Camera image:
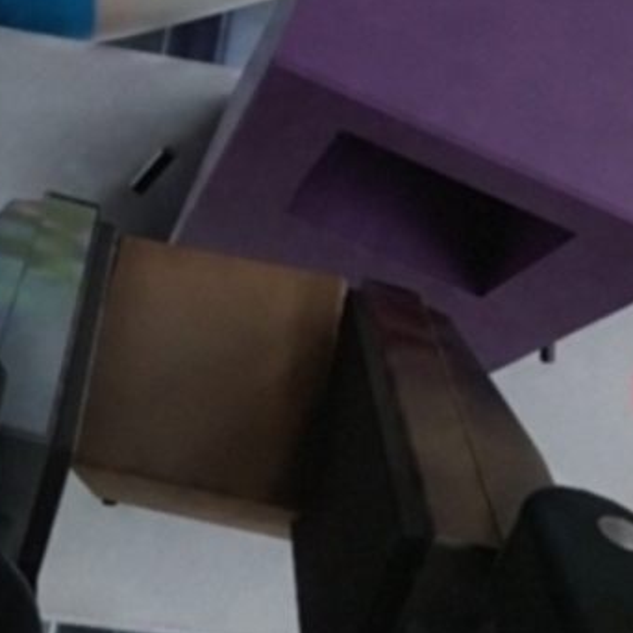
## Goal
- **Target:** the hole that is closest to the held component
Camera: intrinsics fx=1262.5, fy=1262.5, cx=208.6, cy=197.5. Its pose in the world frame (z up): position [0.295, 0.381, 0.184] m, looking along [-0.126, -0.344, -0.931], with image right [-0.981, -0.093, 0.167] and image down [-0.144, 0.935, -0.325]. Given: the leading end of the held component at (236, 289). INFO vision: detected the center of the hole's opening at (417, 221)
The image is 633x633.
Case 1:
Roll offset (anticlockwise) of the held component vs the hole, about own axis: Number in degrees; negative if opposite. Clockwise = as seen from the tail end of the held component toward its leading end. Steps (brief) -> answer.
Across its leading end, its midline runs from (131, 269) to (343, 310)
Matched to the hole, that would run from (131, 261) to (339, 317)
So it's rolled about 14° anticlockwise
Final answer: 14

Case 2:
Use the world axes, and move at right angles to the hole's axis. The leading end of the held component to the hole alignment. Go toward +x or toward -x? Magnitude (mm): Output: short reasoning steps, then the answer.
Move to the right ≈ 12.9 mm, along [-0.95, 0.27, 0.14]
Move further from the camera ≈ -6.2 mm, along [-0.13, 0.04, -0.99]
x: 12.9 × -0.95 + -6.2 × -0.13 = -11.4 mm
Final answer: 11.4 mm -x

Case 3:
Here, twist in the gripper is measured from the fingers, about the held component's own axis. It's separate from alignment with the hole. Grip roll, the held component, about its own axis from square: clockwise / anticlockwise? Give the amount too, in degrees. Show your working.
Across its leading end, its midline runs from (131, 269) to (343, 310)
Square in the fingers, that would run from (131, 261) to (339, 317)
So it's rolled about 14° anticlockwise
Final answer: 14° anticlockwise

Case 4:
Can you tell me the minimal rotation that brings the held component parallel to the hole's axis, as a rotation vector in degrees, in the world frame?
[0, 0, -9]

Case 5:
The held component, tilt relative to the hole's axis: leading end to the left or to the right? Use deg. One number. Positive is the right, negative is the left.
-9

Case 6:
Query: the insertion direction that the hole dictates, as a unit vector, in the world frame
[-0.28, -0.96, 0.00]

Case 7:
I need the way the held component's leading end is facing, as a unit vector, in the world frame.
[-0.13, -0.99, 0.00]

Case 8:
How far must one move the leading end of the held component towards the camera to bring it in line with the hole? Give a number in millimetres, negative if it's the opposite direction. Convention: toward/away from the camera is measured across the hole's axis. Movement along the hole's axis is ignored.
6.2

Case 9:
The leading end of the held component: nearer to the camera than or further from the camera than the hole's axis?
further

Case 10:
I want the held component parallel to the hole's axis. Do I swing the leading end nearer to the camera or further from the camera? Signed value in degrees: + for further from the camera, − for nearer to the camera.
1

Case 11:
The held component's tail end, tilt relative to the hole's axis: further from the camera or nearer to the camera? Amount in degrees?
1° further

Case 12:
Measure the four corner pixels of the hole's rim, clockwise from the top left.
(341, 128), (579, 234), (480, 298), (280, 210)

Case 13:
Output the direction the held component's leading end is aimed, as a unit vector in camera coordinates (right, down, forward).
[0.22, -0.91, 0.36]

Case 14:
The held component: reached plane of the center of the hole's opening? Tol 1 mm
no

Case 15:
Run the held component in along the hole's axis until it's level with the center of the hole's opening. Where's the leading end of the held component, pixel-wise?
(273, 196)

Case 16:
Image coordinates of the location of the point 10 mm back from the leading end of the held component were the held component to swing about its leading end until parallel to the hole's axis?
(195, 390)

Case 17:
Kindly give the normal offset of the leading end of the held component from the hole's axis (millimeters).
14.3

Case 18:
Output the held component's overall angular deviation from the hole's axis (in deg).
9
